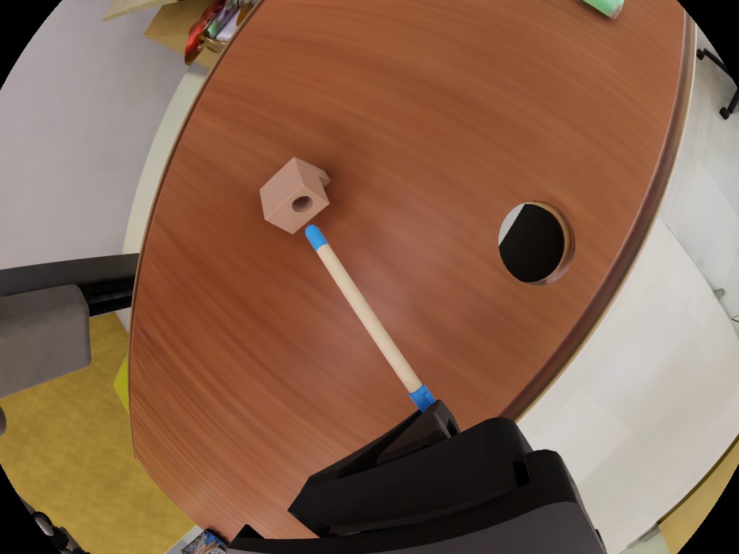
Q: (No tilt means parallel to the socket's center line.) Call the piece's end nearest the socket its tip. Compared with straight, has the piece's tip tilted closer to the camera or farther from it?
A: Closer to the camera.
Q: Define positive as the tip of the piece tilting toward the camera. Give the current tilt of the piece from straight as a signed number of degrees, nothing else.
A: 15.4
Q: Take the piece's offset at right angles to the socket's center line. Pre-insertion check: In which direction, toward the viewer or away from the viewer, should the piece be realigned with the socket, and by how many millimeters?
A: Away from the viewer, 2.8 mm
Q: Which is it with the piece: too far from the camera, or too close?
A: Too close to the camera, 2.8 mm.
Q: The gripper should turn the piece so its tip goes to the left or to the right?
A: So the tip goes to the right.
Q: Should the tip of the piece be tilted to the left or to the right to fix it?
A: The tip should be tilted to the right.
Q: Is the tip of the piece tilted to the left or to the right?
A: The tip is tilted to the left.
